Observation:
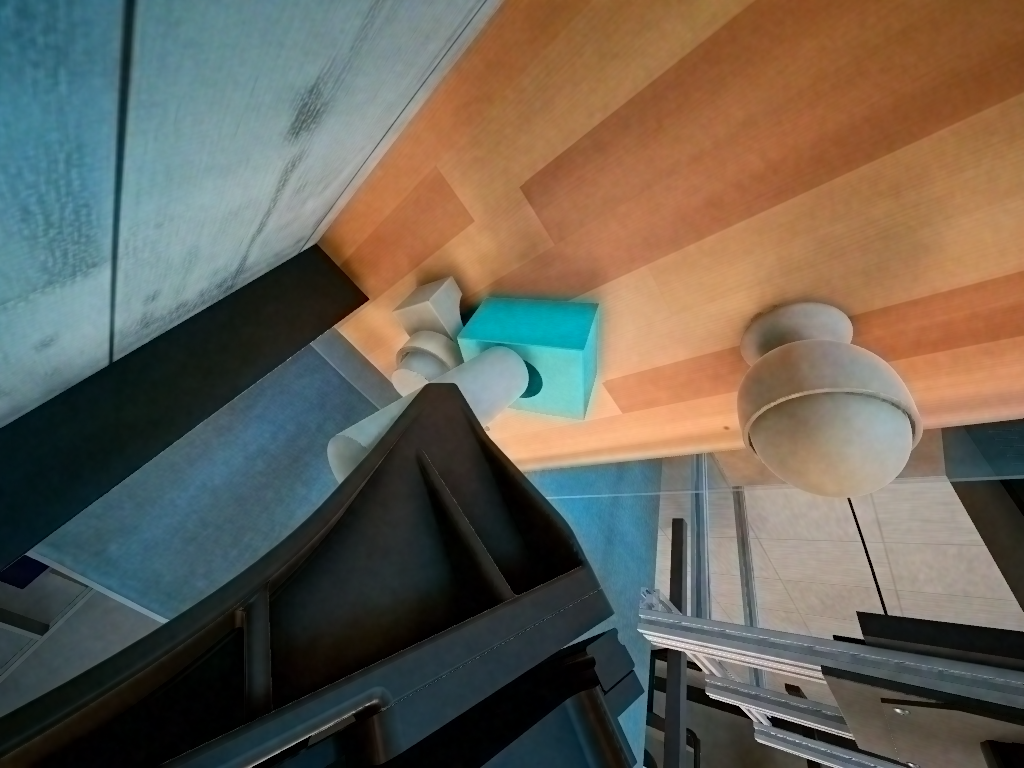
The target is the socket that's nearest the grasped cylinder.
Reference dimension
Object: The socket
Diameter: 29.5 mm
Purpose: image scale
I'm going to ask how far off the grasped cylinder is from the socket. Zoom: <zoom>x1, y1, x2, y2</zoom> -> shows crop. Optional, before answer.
<zoom>430, 290, 570, 430</zoom>
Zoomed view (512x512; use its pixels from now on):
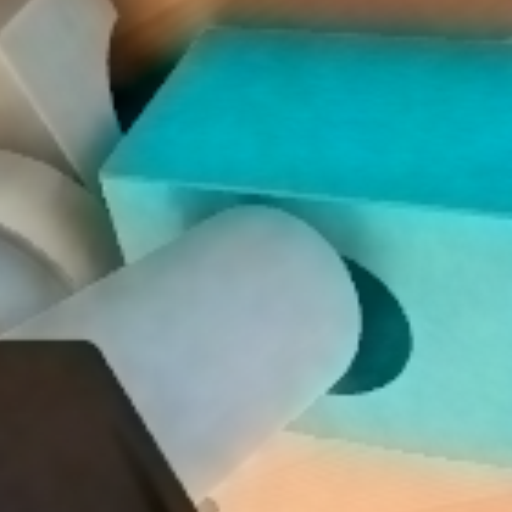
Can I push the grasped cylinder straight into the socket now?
Not yet. Swing the grasped cylinder's back end 16° right and 14° away from the camera, pivoting on its leading end. Move the grasped cylinder 7 mm right and 5 mm away from the camera. Then push it straight in.
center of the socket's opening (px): x=314, y=322
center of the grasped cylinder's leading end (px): x=269, y=303
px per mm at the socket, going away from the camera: 4.6
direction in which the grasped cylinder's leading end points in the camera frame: [0.48, -0.38, 0.79]
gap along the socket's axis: 5 mm
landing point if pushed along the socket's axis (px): x=282, y=279
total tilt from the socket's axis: 21°
